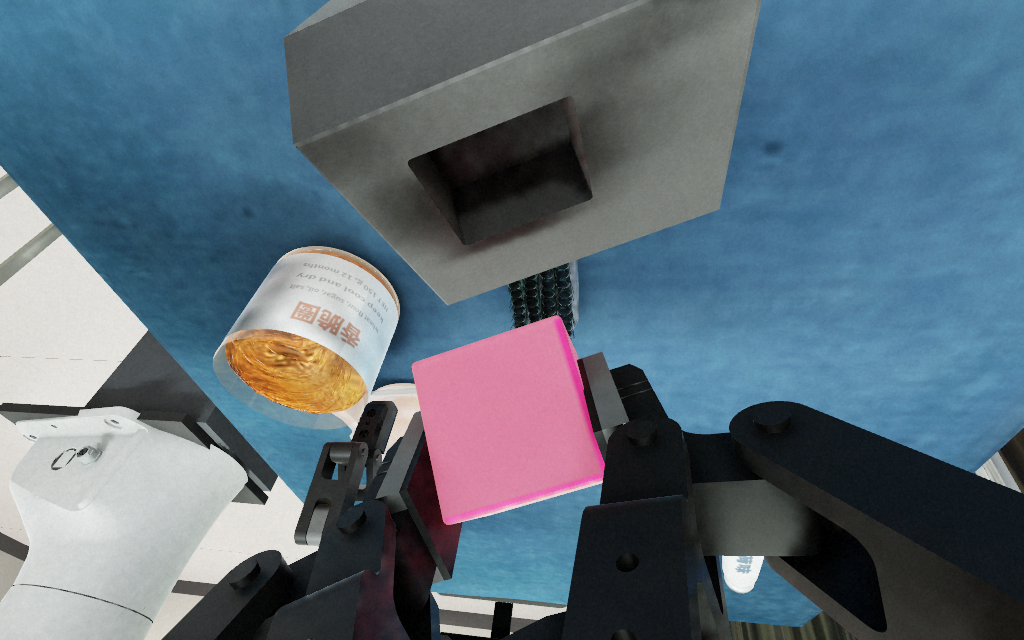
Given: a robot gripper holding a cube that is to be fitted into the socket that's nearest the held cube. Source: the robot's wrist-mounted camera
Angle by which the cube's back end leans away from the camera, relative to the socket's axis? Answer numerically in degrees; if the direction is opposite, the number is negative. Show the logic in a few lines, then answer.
Leading end at (501, 356)
30 mm back along its center line: (533, 474)
If it were straight, that would be at (531, 473)
The difference has a component of 1.5 px away from the camera
At about 0.65 px/mm, that's 1.5 / 0.65 = 2.3 mm
Its back end leans asin(2.3 / 30) = 4° that way, so its leading end points toward the camera
Answer: 4
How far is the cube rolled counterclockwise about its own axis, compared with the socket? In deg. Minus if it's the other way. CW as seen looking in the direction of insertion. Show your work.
Across its leading end, its midline runs from (436, 377) to (568, 334)
Matched to the socket, that would run from (437, 377) to (568, 334)
So it's rolled about 1° clockwise
Answer: -1
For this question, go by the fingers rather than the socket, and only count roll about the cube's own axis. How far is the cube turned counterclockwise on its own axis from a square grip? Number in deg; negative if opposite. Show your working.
Across its leading end, its midline runs from (436, 377) to (568, 334)
Square in the fingers, that would run from (437, 377) to (568, 333)
So it's rolled about 1° clockwise
Answer: -1
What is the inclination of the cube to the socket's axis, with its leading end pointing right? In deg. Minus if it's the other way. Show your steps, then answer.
Leading end at (501, 356)
30 mm back along its center line: (533, 474)
If it were straight, that would be at (531, 473)
The difference has a component of 1.0 px right
At about 4.28 px/mm, that's 1.0 / 4.28 = 0.2 mm
Its back end leans asin(0.2 / 30) = 0° that way
Answer: 0
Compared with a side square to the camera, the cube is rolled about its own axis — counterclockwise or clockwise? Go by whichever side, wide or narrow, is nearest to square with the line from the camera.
counterclockwise
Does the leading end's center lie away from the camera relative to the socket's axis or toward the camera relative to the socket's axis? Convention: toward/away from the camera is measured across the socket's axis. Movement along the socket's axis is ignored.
away
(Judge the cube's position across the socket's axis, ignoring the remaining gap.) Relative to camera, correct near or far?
Near
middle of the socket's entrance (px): (510, 182)
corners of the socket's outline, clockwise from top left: (405, 161), (573, 94), (593, 198), (464, 246)
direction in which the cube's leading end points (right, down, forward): [-0.26, -0.90, 0.34]
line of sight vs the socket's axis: 51 degrees
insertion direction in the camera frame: [-0.24, -0.88, 0.41]
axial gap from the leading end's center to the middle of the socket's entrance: 39.1 mm
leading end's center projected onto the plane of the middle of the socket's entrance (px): (469, 232)
